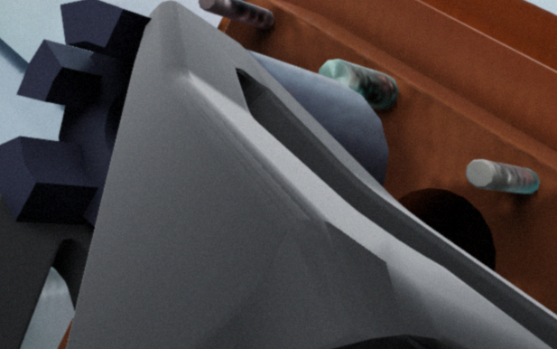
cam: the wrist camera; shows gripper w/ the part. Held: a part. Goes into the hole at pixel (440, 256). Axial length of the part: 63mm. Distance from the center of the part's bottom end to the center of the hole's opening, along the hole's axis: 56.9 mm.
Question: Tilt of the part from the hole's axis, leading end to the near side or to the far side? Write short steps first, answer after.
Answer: If it were straight, the part would be seen about 33° from end-on
It's seen about 28° from end-on
Its rear end leans 33 - 28 = 5° to the near side, so its leading end points to the far side
Answer: Far side
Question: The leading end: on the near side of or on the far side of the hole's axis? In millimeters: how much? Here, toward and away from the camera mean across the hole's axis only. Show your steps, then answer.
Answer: Leading end at (315, 160), hole at (440, 256)
Gap along the axis ≈ 56.9 mm
Pushed straight in, it lands at (450, 179)
Its miss has a component of 8.2 px to the near side
Scale that way ≈ 4.15 px/mm
Offset = 8.2 / 4.15 = 2.0 mm
Answer: 2.0 mm to the near side
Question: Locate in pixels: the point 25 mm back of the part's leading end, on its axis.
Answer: (239, 148)
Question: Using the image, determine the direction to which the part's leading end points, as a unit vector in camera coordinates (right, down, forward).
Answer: [0.55, 0.17, 0.82]
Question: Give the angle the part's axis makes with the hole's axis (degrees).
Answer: 5
